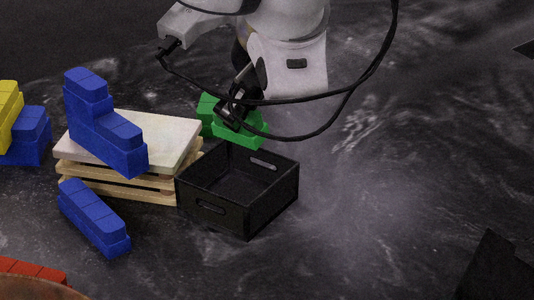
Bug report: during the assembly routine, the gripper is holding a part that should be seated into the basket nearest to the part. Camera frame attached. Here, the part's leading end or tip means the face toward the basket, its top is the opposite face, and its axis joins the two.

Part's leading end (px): (241, 134)
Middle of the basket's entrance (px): (237, 169)
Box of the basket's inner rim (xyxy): [176, 136, 297, 206]
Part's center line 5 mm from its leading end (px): (240, 131)
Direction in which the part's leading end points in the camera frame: [0.14, 0.69, 0.71]
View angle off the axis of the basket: 55°
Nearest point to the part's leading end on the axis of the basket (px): (236, 144)
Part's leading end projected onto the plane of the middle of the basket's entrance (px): (242, 159)
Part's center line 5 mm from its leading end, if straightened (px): (241, 131)
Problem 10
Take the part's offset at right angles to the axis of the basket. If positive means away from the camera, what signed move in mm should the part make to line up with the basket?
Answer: -20.5 mm
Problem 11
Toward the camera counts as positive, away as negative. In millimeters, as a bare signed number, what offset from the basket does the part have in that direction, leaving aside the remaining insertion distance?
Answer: -20.5
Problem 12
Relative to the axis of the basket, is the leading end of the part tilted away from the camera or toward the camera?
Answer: Away
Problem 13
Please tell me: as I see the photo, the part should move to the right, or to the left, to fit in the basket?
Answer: To the left
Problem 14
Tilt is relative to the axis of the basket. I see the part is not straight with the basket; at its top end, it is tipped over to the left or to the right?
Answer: It is tipped to the left.
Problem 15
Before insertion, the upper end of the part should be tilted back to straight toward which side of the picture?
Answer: Right
